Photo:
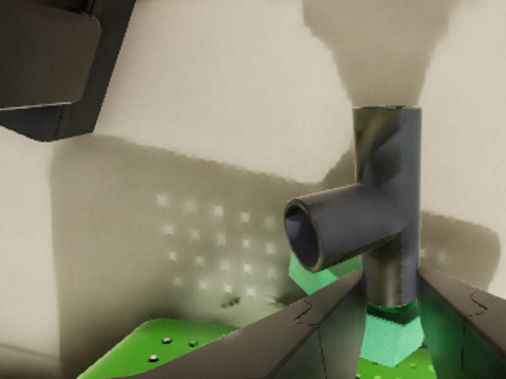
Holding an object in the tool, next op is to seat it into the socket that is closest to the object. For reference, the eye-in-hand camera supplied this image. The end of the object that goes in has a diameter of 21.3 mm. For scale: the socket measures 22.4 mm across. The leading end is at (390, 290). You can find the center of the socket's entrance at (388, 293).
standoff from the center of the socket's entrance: 4.7 mm
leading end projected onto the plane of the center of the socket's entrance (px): (388, 301)

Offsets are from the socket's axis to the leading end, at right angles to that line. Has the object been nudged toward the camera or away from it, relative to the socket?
Toward it

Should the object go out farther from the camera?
Yes

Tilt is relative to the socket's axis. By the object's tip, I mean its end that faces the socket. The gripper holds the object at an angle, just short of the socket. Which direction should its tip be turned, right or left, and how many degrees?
Left, 14 degrees

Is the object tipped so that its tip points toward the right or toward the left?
Its tip points toward the right.
